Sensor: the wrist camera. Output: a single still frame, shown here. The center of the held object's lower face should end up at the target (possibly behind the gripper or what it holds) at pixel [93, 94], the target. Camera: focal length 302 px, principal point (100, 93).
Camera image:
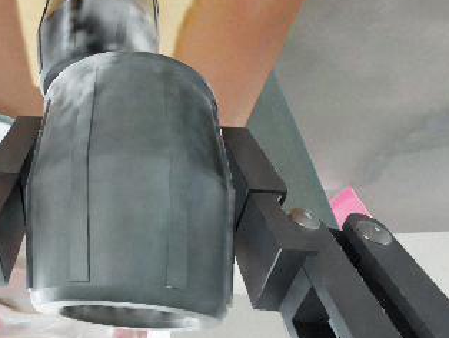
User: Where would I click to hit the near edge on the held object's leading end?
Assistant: (136, 49)

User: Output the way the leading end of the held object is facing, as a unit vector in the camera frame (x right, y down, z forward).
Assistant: [0.07, -0.73, 0.68]

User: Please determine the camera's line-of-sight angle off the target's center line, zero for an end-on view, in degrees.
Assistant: 48

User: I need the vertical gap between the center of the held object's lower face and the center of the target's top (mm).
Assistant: 11

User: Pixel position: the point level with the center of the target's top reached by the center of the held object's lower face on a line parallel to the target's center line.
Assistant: (128, 86)

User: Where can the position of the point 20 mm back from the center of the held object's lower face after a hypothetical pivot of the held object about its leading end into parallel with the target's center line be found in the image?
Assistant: (128, 181)

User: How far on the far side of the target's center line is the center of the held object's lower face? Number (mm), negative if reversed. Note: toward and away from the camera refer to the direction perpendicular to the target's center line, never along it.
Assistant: -4

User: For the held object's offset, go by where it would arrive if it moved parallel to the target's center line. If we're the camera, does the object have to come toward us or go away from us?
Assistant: away from us

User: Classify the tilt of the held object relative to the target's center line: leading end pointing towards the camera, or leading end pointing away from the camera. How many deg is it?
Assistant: 0°
